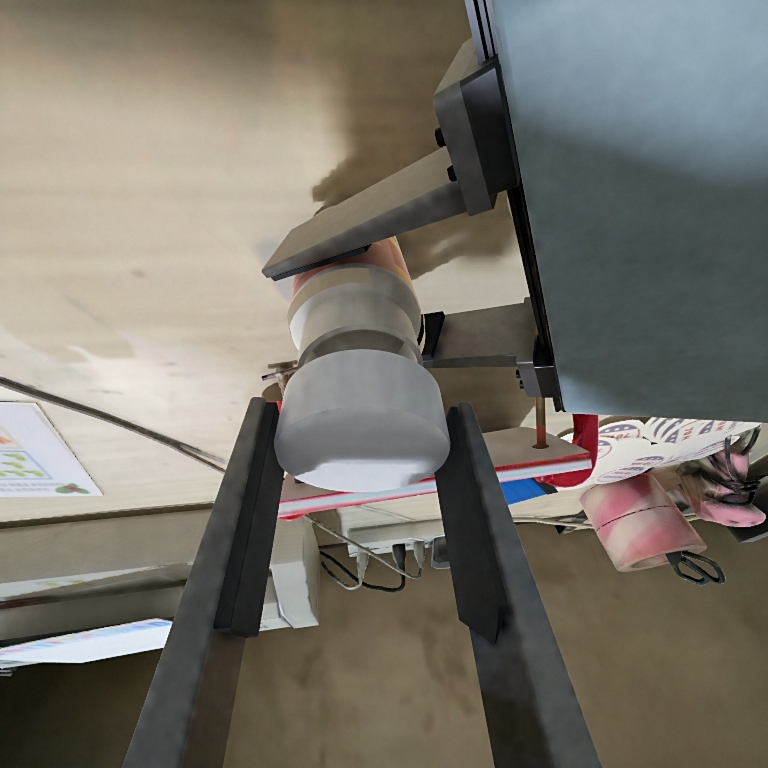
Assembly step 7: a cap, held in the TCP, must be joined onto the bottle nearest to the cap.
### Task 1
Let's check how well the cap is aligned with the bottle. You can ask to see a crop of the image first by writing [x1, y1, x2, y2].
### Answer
[240, 230, 520, 510]
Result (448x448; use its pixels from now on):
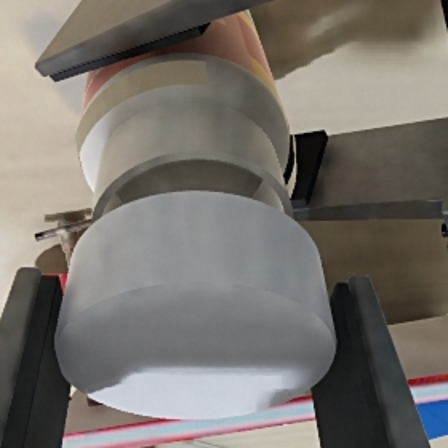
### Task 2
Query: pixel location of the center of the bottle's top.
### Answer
[194, 234]
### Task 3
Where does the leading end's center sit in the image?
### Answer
[197, 281]
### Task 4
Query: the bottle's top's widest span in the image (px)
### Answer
203 px
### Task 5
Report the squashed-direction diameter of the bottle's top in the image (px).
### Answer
146 px
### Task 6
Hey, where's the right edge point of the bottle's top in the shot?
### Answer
[294, 223]
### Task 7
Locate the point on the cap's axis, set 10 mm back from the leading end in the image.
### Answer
[197, 321]
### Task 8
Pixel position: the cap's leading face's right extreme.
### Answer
[320, 276]
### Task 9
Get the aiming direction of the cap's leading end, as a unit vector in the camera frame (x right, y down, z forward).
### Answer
[-0.04, -0.75, 0.66]
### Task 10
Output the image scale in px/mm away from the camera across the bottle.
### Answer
3.1
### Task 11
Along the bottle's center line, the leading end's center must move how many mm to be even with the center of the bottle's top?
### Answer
13.9 mm
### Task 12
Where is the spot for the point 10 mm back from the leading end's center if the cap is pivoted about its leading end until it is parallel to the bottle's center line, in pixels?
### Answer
[201, 320]
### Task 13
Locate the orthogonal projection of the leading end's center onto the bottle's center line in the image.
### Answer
[199, 280]
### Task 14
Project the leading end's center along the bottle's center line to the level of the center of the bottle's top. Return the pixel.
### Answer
[192, 235]
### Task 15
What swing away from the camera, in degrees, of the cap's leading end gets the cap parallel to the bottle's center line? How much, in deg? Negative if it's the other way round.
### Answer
3
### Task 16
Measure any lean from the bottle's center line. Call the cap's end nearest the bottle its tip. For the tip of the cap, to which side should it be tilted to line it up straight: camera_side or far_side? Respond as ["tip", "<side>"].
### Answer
["tip", "far_side"]
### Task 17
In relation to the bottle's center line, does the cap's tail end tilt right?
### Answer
no
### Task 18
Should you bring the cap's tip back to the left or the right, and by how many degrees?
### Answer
The left, 5°
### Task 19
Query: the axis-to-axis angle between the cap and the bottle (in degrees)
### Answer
6 degrees
